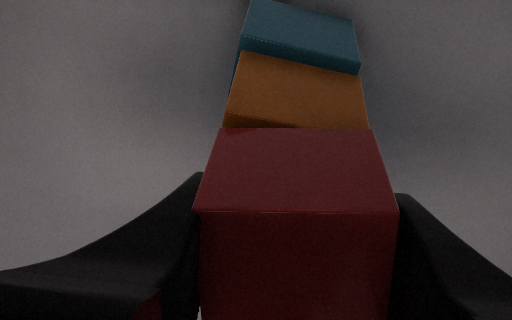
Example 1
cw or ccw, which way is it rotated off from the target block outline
ccw
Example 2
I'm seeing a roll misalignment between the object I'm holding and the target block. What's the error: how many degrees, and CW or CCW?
14° CCW
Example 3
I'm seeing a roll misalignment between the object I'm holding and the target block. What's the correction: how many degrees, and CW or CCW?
14° CW
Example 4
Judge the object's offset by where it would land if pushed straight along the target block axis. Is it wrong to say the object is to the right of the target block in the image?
No
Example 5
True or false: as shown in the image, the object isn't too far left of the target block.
True
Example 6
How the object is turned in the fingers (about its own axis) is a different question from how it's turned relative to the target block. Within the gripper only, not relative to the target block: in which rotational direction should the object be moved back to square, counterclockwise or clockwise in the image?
Clockwise
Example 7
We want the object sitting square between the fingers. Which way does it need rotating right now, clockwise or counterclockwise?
It needs rotating clockwise, by 6°.
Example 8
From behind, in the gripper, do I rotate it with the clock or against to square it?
with
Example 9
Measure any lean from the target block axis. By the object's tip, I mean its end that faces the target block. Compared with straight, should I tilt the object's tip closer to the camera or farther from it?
Closer to the camera.
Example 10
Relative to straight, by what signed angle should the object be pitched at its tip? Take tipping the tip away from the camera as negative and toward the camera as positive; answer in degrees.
+8°
